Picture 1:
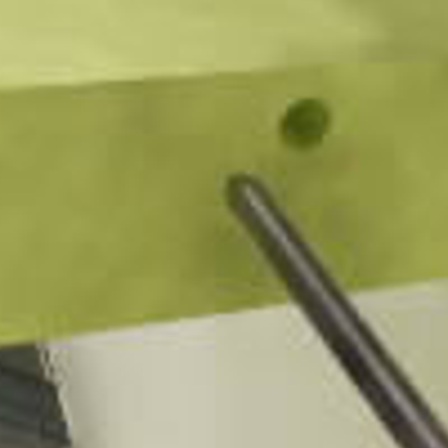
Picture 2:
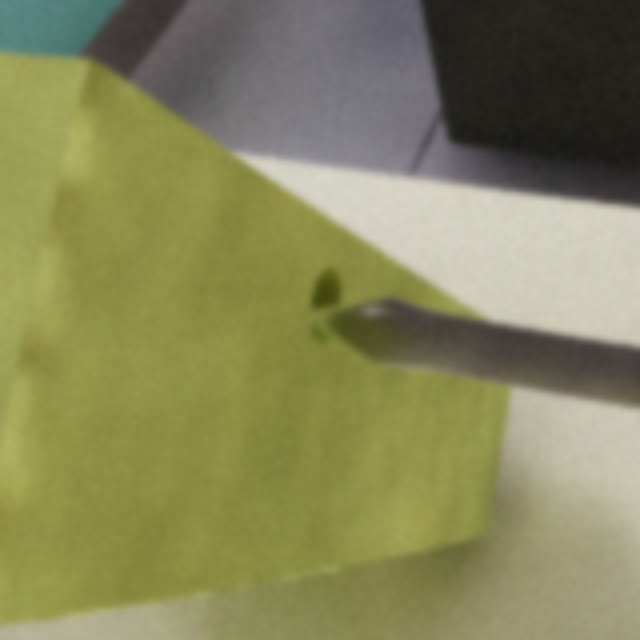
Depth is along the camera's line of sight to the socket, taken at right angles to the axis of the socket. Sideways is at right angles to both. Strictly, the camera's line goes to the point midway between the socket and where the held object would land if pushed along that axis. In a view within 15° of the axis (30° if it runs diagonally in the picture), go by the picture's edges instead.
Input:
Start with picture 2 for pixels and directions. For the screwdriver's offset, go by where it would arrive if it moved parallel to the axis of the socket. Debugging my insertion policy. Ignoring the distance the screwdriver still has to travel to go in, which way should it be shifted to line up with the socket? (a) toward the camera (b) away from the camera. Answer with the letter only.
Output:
b
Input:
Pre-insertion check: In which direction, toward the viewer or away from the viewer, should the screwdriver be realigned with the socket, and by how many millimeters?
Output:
Away from the viewer, 10.2 mm
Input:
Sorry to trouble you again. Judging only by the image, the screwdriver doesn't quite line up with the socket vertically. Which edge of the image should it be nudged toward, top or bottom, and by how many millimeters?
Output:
Top, 0.8 mm
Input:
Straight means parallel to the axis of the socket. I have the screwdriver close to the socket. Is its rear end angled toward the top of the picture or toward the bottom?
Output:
Bottom
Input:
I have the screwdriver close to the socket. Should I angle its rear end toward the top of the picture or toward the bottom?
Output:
Top
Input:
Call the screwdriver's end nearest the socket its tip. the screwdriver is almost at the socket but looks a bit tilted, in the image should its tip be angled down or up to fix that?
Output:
its tip should be angled down.
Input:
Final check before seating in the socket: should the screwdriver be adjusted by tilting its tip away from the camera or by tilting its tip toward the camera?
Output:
It should be adjusted by tilting its tip 4° toward the camera.
